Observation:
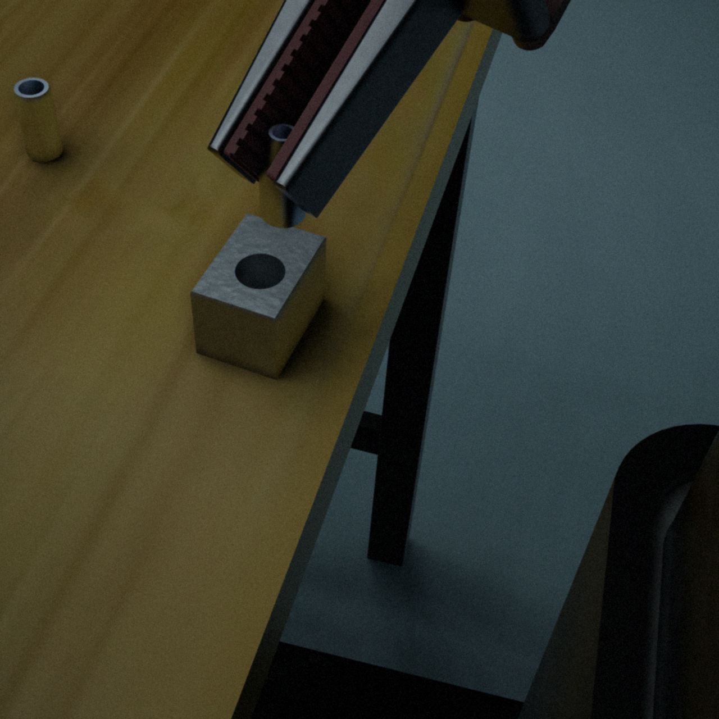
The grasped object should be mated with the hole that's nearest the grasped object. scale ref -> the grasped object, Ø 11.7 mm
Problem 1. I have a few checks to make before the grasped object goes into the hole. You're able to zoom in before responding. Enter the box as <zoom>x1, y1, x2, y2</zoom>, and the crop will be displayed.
<zoom>110, 80, 420, 390</zoom>
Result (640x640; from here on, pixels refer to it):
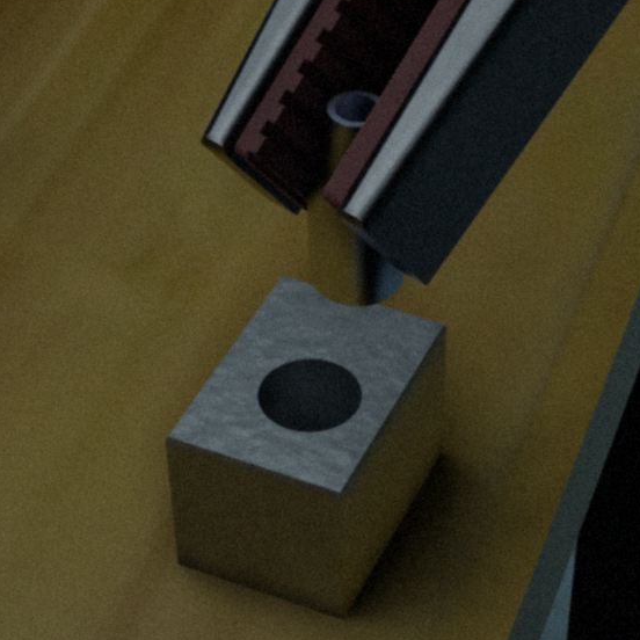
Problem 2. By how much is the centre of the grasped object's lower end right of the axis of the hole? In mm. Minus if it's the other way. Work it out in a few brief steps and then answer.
Leading end at [357, 276], hole at [310, 394]
Gap along the axis ≈ 23.5 mm
Pushed straight in, it lands at [358, 411]
Its miss has a component of 48.1 px right
Scale that way ≈ 7.66 px/mm
Offset = 48.1 / 7.66 = 6.3 mm
Answer: 6.3
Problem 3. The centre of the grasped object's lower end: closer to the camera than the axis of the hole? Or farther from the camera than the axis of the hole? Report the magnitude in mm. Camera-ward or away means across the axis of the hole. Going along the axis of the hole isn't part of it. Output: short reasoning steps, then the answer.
Leading end at [357, 276], hole at [310, 394]
Gap along the axis ≈ 23.5 mm
Pushed straight in, it lands at [358, 411]
Its miss has a component of 17.6 px closer to the camera
Scale that way ≈ 5.39 px/mm
Offset = 17.6 / 5.39 = 3.3 mm
Answer: closer, 3.3 mm
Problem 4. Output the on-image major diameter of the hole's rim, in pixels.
104 px
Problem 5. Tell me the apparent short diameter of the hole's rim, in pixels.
73 px
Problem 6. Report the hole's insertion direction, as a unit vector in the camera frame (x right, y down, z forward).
[-0.05, 0.65, 0.76]
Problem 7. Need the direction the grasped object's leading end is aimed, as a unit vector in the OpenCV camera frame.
[-0.05, 0.66, 0.75]
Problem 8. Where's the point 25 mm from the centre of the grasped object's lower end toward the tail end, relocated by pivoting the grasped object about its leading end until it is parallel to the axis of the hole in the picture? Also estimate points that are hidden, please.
[355, 110]
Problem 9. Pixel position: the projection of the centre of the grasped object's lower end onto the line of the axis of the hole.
[305, 258]
